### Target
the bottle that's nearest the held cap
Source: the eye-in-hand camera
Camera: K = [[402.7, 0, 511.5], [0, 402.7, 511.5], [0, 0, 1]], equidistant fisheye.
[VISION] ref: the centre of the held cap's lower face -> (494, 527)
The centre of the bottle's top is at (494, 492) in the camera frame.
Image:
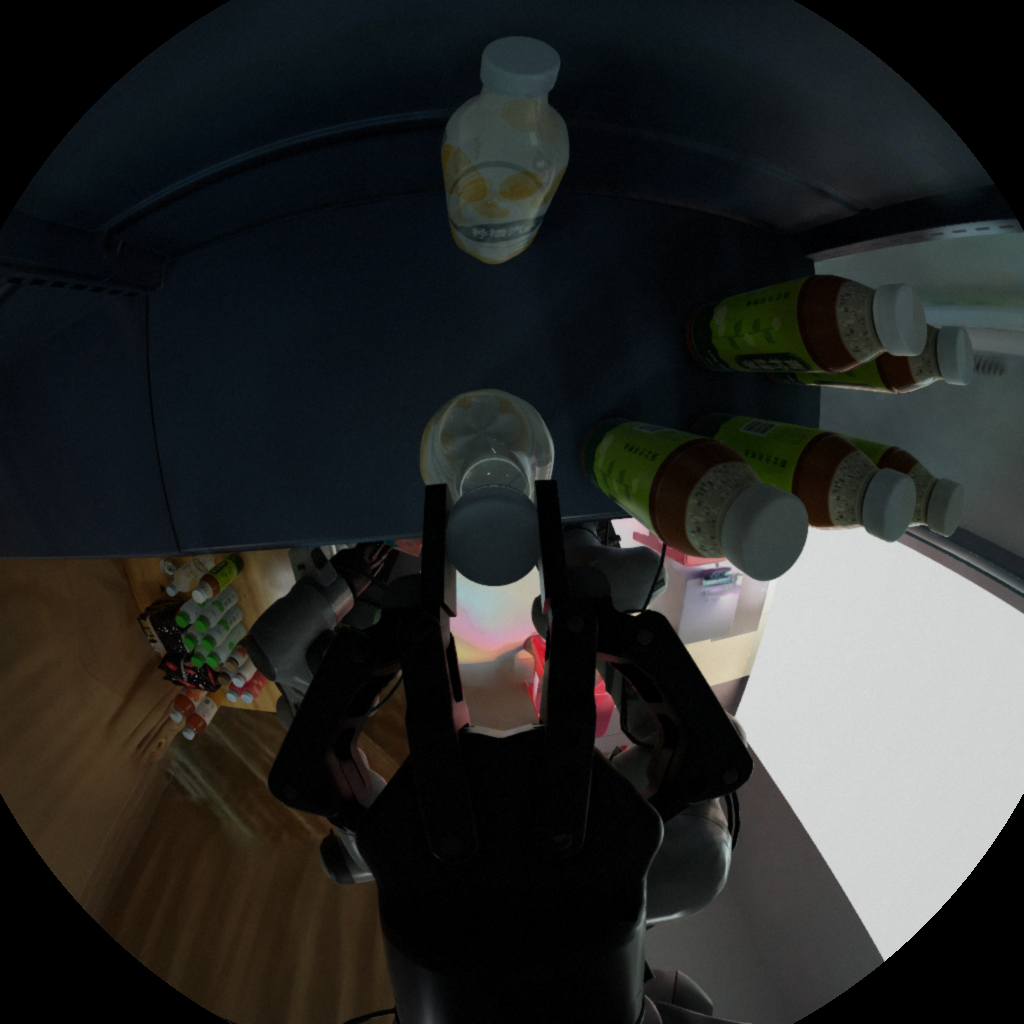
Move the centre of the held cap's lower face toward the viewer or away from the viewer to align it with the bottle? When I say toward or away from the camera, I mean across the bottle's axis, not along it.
toward

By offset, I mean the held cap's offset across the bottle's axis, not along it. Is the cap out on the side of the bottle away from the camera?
Yes
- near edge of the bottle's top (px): (488, 455)
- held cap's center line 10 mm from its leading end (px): (494, 538)

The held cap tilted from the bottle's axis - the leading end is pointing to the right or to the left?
right

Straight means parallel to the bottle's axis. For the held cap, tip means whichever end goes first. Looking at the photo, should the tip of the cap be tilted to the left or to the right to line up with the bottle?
To the left.
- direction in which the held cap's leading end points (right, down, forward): [-0.03, -0.30, 0.95]
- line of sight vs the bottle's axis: 15.3°
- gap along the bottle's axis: 2.4 mm
